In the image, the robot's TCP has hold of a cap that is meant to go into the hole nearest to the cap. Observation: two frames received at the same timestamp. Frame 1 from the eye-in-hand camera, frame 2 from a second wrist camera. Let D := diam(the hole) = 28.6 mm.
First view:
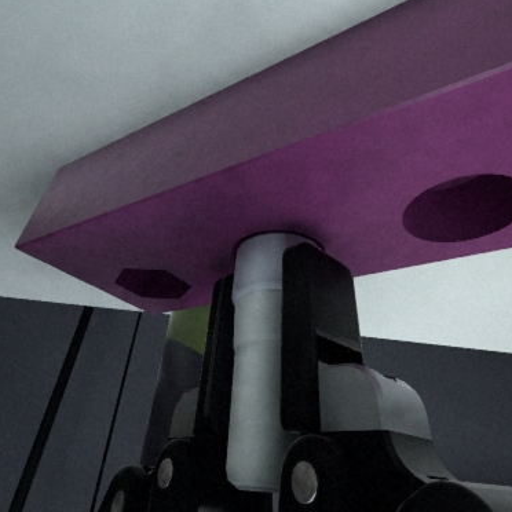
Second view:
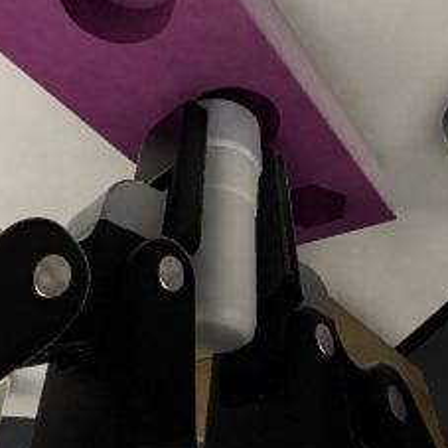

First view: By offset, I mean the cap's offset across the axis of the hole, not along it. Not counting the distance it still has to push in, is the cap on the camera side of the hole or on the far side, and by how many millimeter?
On the camera side, 4.5 mm.

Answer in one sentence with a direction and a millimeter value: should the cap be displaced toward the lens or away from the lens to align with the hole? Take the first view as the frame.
It should be displaced 4.5 mm away from the lens.

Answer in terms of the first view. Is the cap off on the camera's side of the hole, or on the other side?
the camera's side
